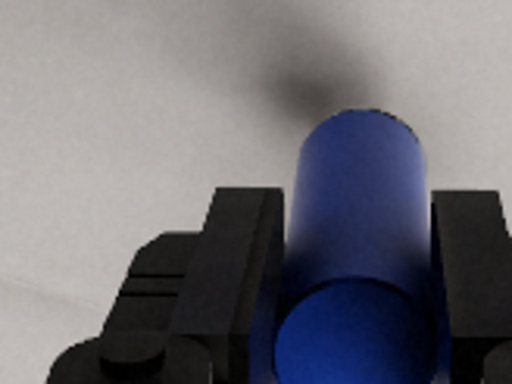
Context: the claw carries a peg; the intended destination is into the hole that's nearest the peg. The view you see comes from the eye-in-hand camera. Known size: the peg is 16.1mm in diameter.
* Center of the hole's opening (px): (362, 168)
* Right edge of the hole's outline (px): (426, 164)
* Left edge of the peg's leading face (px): (297, 171)
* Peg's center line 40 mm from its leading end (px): (355, 312)
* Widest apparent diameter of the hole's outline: 126 px
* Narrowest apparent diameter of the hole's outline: 117 px
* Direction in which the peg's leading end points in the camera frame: [-0.02, -0.28, 0.96]
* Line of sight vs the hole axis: 21 degrees
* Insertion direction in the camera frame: [-0.05, -0.28, 0.96]
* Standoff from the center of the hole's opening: 10.4 mm
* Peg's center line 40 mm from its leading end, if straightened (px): (368, 311)
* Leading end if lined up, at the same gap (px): (364, 197)
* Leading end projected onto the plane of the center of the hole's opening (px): (359, 140)
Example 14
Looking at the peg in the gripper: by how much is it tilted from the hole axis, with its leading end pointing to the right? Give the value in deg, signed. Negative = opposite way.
2
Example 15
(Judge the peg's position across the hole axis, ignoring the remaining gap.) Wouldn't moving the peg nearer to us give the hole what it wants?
No
